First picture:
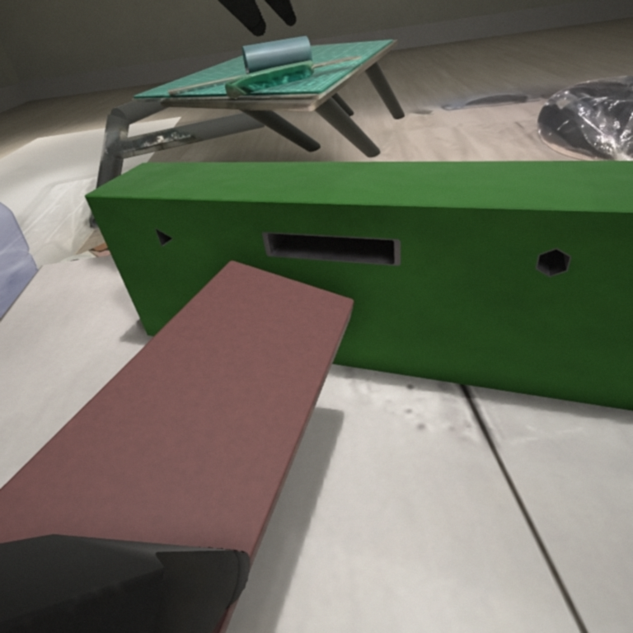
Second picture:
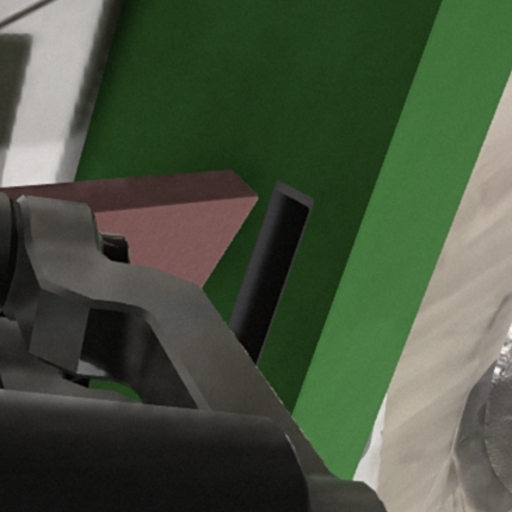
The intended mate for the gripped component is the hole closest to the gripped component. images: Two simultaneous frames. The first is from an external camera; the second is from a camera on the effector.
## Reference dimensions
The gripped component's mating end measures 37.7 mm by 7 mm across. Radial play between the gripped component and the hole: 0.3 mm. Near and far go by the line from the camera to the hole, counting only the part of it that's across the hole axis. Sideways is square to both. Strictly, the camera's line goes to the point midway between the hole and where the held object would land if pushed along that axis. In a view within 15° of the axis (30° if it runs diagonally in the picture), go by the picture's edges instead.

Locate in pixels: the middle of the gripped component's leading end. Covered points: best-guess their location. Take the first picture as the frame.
(290, 288)

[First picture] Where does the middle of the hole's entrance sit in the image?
(328, 248)

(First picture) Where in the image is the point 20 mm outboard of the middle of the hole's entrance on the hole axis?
(304, 286)

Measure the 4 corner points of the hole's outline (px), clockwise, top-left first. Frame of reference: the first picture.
(266, 233), (394, 240), (394, 264), (271, 255)

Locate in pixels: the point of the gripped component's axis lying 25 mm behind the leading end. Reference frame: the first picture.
(250, 347)

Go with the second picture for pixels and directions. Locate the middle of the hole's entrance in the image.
(258, 298)

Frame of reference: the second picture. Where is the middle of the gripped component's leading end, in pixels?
(195, 265)

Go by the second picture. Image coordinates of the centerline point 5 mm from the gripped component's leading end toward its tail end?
(176, 269)

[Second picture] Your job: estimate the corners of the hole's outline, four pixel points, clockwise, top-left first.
(275, 189), (310, 207), (242, 403), (210, 383)

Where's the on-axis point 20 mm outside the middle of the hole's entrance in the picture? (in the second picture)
(187, 314)

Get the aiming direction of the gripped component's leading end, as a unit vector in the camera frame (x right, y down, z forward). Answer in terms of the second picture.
[0.66, -0.12, 0.74]

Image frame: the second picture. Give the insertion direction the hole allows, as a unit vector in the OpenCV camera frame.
[0.66, -0.12, 0.74]

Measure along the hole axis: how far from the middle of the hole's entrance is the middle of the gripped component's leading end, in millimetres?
15.8 mm

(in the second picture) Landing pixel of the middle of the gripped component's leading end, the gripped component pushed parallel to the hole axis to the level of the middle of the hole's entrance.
(251, 255)

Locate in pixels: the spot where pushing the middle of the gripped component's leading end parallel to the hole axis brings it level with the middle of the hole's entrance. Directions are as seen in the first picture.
(310, 259)

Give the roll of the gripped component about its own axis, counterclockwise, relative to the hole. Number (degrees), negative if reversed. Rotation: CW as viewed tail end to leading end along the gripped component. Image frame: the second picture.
-15

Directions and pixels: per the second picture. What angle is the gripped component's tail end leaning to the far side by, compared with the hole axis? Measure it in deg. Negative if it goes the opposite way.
0

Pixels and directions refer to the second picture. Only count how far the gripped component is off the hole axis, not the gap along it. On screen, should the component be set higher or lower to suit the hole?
lower

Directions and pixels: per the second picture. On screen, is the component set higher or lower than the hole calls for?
higher
